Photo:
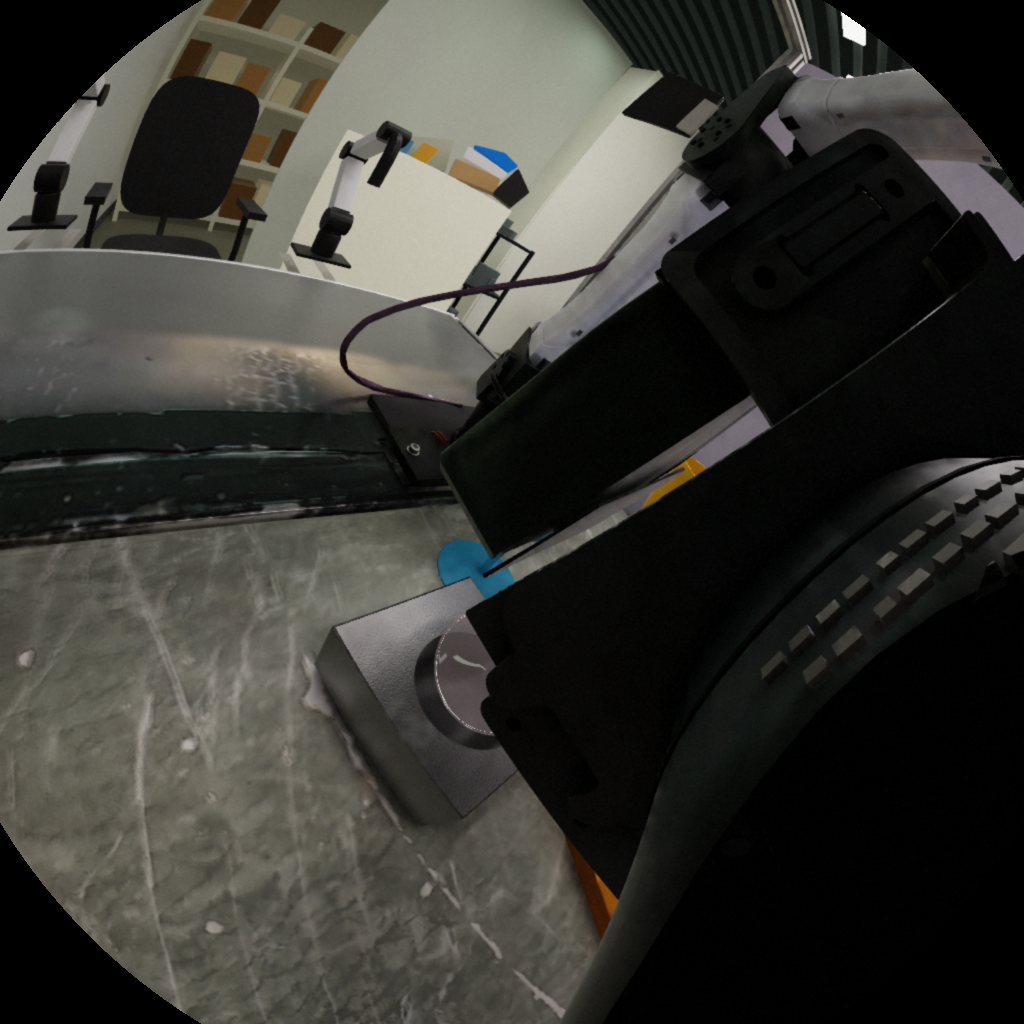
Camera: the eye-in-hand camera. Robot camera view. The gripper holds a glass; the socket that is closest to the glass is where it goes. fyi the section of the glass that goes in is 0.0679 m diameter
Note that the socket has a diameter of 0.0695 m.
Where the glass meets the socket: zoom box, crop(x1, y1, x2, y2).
crop(380, 550, 620, 790)
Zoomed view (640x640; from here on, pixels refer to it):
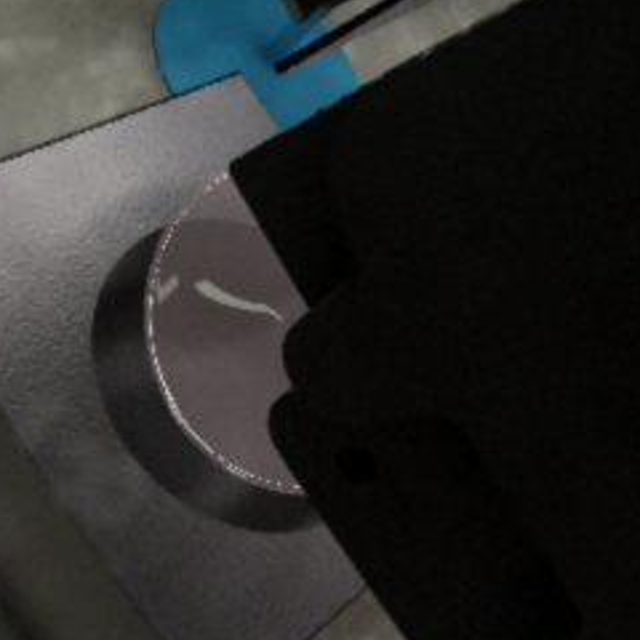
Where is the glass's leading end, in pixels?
(309, 321)
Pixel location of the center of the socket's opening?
(253, 368)
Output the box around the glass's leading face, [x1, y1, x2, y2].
[142, 152, 454, 493]
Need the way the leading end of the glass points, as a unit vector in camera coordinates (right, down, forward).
[-0.50, 0.41, 0.76]
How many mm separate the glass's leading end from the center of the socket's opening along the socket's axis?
17.1 mm
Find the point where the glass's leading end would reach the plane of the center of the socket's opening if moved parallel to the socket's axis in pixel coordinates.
(265, 354)
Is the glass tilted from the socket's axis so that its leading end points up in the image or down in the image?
Up
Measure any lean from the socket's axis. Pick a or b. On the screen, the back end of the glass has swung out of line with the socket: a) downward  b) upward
a
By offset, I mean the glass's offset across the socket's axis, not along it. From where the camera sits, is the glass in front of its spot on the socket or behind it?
behind
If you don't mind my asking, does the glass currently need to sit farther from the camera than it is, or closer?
closer
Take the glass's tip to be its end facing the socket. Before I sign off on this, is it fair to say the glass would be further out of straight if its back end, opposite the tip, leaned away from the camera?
No
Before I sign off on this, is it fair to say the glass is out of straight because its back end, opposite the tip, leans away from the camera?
No
